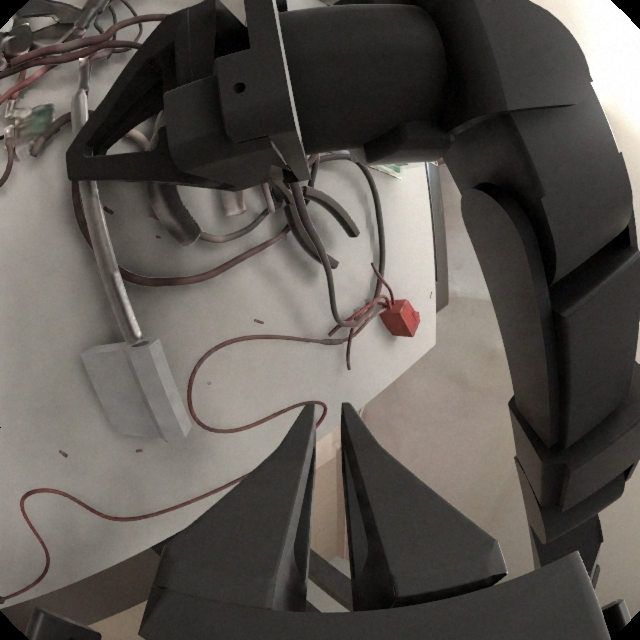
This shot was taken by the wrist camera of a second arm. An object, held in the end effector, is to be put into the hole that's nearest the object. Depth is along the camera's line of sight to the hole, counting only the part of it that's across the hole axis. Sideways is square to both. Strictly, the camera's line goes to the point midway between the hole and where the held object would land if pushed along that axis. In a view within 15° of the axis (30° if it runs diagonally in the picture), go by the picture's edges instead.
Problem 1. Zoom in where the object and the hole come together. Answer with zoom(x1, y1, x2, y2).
zoom(50, 260, 190, 400)
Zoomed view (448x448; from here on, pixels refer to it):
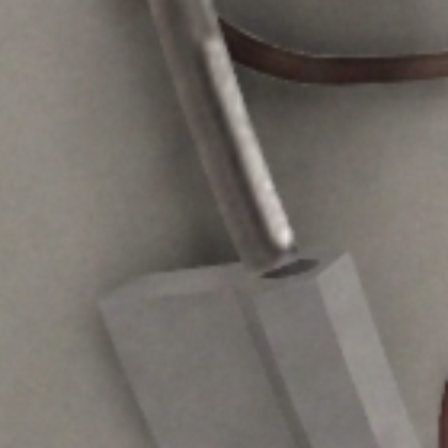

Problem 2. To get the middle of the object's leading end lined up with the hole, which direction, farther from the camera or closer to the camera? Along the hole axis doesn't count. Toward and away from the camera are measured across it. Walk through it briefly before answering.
Leading end at (276, 273), hole at (288, 268)
Gap along the axis ≈ 1.6 mm
Pushed straight in, it lands at (279, 283)
Its miss has a component of 11.4 px closer to the camera
Scale that way ≈ 1.85 px/mm
Offset = 11.4 / 1.85 = 6.2 mm
=> farther
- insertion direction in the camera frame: [0.13, 0.93, 0.33]
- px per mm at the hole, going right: 6.3
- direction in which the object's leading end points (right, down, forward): [0.21, 0.92, 0.34]
